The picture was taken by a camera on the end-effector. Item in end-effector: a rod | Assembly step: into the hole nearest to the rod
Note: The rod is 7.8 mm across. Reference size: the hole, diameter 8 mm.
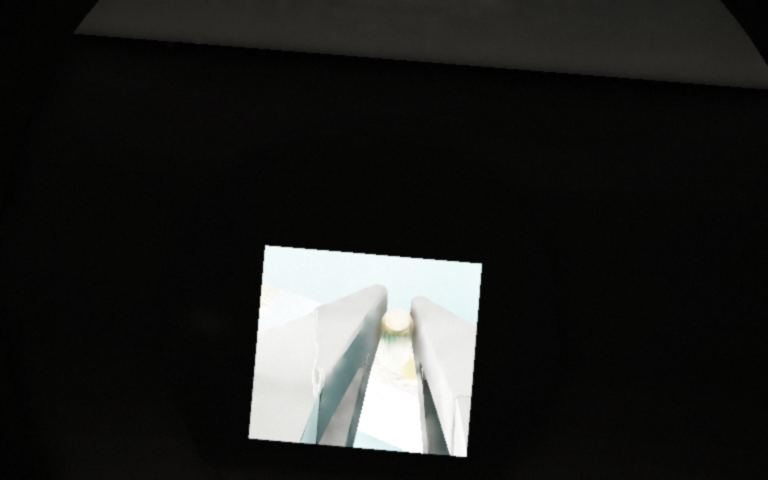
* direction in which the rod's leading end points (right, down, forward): [-0.03, 0.52, 0.86]
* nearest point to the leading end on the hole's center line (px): (411, 359)
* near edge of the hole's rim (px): (418, 378)
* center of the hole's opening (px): (413, 365)
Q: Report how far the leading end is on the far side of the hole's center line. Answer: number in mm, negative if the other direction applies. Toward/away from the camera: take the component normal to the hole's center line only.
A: 1.9
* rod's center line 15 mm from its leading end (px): (395, 335)
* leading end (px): (393, 359)
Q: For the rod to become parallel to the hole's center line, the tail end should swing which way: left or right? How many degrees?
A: 10 degrees left
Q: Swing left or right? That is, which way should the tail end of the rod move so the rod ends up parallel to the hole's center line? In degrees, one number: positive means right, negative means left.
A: -10
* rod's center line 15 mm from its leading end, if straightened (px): (383, 332)
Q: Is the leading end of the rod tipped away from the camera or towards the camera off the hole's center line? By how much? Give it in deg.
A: 7 degrees away
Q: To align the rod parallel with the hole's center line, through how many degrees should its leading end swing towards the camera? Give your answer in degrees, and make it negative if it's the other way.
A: 7
